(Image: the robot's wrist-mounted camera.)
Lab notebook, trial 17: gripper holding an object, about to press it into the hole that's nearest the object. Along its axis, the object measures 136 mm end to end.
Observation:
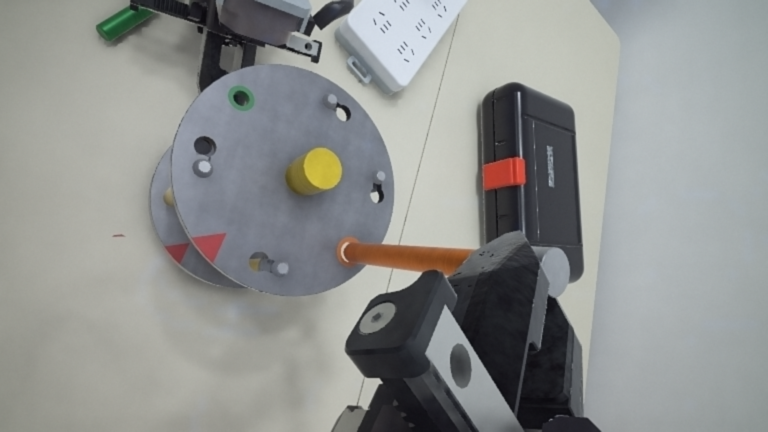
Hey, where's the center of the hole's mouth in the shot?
(350, 251)
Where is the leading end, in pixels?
(349, 252)
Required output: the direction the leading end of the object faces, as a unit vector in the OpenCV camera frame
[-0.56, 0.03, 0.83]
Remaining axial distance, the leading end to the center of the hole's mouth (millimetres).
2.5 mm
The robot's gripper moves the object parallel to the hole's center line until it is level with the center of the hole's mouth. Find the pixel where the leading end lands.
(347, 252)
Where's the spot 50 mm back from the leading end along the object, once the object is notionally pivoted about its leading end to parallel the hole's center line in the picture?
(400, 248)
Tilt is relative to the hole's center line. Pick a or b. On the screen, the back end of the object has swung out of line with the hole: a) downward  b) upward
a
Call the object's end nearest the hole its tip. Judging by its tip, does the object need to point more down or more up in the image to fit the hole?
down
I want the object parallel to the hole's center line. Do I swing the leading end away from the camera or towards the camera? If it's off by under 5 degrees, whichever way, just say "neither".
neither
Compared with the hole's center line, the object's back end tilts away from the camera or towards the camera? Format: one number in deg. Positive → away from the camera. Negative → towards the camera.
-1.3
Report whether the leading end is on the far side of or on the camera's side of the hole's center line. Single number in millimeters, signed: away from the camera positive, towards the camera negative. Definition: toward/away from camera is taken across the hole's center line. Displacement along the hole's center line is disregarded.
-1.8
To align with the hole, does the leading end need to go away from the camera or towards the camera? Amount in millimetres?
away, 1.8 mm
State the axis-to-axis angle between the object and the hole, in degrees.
4.7 degrees
